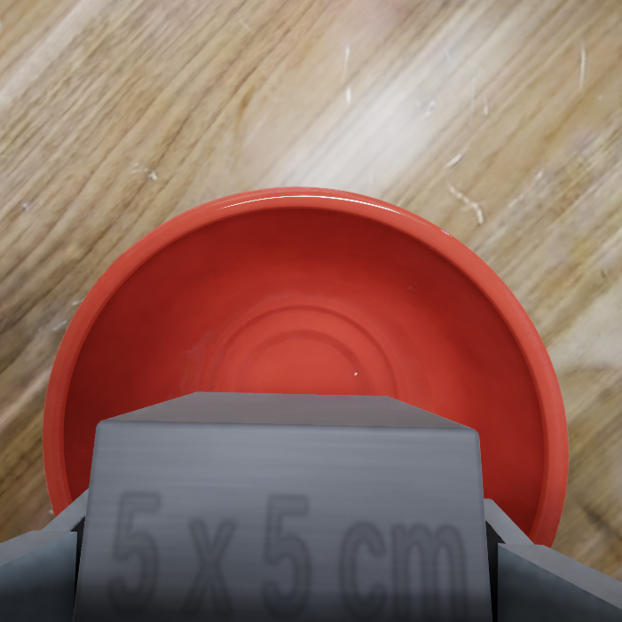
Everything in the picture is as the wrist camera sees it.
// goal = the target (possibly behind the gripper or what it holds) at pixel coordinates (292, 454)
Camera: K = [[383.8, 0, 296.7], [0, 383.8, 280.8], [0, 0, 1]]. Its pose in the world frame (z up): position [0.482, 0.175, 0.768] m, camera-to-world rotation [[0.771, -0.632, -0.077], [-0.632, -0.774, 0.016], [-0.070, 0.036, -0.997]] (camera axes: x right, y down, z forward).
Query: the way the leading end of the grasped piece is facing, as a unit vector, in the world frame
[-0.20, -0.14, -0.97]
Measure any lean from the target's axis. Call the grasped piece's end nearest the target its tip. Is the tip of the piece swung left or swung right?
It's swung left.
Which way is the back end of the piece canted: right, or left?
It's canted right.
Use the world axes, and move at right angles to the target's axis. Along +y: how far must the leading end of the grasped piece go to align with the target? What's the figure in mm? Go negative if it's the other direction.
2.8
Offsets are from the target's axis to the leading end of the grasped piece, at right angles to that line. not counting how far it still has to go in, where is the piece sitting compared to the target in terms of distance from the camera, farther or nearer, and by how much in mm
farther, 2.8 mm
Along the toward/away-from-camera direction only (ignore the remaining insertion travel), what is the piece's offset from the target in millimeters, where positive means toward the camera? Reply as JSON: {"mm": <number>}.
{"mm": -2.8}
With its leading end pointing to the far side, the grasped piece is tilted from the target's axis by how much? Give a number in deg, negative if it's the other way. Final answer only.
14
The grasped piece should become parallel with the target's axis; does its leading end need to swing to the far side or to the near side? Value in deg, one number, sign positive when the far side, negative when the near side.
-14
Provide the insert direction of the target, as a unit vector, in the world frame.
[0.00, 0.00, -1.00]
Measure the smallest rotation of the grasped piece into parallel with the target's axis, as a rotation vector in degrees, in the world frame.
[8, -12, 0]
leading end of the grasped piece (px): (289, 500)
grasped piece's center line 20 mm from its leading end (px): (288, 534)
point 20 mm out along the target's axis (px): (286, 492)
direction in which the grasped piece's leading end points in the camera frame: [0.00, 0.20, 0.98]
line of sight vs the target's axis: 27°
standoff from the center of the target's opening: 18.4 mm
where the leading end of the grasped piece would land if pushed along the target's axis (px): (295, 463)
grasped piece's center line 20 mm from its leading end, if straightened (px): (281, 558)
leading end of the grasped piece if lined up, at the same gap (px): (286, 488)
